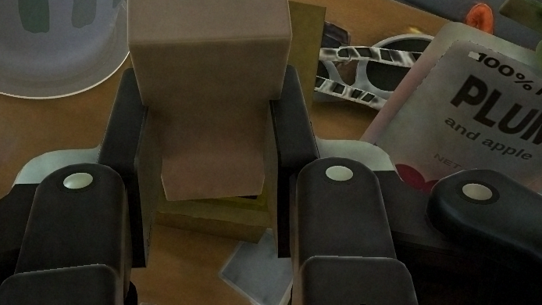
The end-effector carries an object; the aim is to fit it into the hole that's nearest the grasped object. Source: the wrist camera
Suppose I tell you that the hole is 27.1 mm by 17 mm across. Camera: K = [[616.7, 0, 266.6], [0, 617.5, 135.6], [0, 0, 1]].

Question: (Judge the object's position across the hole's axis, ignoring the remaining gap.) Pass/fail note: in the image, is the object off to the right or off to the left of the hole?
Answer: Off to the left
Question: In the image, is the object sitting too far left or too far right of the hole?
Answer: Left
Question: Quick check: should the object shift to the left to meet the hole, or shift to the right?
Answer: It should shift to the right.
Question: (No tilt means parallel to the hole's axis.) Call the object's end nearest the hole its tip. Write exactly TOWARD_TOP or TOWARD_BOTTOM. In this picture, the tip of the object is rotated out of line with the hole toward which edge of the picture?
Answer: TOWARD_BOTTOM
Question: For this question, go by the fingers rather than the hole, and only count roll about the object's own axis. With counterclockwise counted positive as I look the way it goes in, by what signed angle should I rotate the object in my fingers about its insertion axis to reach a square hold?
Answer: -2°
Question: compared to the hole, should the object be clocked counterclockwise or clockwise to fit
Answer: clockwise
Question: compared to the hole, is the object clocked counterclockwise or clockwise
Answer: counterclockwise
